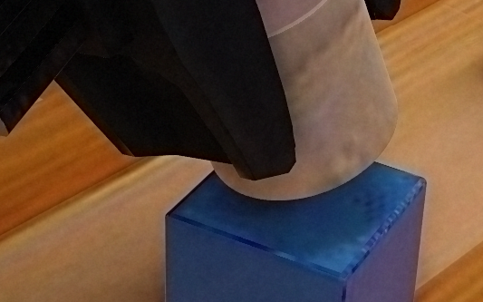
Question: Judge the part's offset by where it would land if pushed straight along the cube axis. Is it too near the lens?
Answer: No

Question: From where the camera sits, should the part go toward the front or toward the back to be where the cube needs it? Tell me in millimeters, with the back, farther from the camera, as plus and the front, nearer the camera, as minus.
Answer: -2.0 mm

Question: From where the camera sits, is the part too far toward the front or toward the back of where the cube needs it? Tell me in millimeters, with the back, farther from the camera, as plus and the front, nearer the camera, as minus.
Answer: +2.0 mm

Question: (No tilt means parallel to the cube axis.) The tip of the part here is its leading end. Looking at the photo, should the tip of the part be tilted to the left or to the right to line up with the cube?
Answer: To the left.

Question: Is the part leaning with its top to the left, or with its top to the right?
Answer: Top to the left

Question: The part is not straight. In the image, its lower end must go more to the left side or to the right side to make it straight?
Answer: left

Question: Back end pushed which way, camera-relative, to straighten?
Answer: Away from the camera.

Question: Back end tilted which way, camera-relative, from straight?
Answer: Toward the camera.
